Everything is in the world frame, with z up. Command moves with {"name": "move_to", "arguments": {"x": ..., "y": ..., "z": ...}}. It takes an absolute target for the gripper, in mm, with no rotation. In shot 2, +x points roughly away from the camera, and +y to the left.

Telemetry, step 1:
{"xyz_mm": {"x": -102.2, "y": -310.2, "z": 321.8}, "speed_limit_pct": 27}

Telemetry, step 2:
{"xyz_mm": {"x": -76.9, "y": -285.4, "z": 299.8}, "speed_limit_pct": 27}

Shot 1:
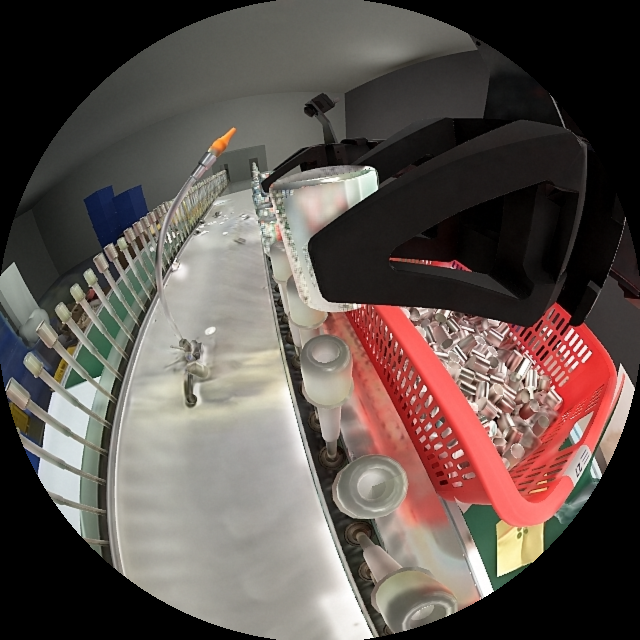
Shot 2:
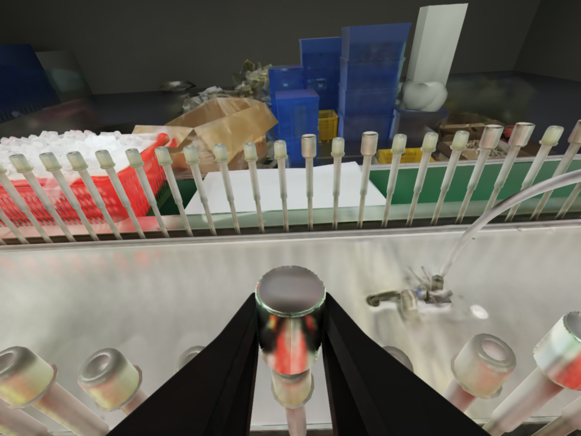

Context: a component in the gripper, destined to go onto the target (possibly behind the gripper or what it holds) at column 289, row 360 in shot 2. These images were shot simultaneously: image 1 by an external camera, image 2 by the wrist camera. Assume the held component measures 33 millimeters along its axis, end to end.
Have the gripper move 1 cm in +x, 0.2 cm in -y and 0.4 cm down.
{"name": "move_to", "arguments": {"x": -66.9, "y": -287.4, "z": 295.8}}
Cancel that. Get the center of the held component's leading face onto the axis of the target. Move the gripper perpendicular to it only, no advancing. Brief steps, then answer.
Now at {"x": -76.9, "y": -285.4, "z": 299.8}
Move by {"x": 5.8, "y": 1.5, "z": 0.0}
x: -76.9 + 5.8 = -71.1
y: -285.4 + 1.5 = -283.9
z: 299.8 + 0.0 = 299.8
So: {"name": "move_to", "arguments": {"x": -71.1, "y": -283.9, "z": 299.8}}
